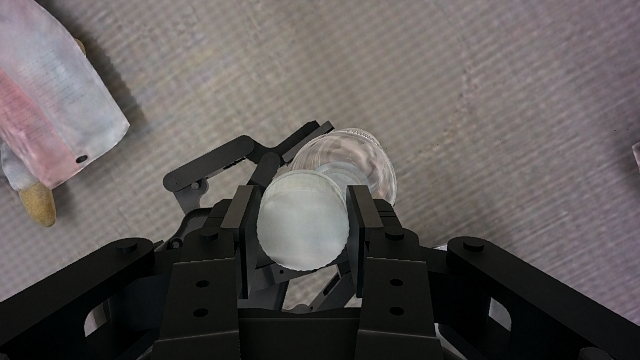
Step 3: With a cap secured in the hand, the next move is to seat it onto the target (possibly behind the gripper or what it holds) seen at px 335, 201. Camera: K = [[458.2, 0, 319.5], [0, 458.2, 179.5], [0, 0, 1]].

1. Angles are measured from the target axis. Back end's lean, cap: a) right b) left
a
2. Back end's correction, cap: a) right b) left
b
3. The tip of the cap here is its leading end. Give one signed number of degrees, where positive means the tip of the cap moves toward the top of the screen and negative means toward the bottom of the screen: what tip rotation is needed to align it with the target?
-12
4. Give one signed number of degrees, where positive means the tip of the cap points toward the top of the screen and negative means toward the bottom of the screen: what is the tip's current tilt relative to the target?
12
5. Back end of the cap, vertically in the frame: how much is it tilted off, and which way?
12°, down
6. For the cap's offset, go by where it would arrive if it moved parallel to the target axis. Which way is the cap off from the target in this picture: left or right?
left
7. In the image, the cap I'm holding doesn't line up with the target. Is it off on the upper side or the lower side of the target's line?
upper
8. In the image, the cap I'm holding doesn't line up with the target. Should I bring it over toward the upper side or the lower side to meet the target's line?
lower
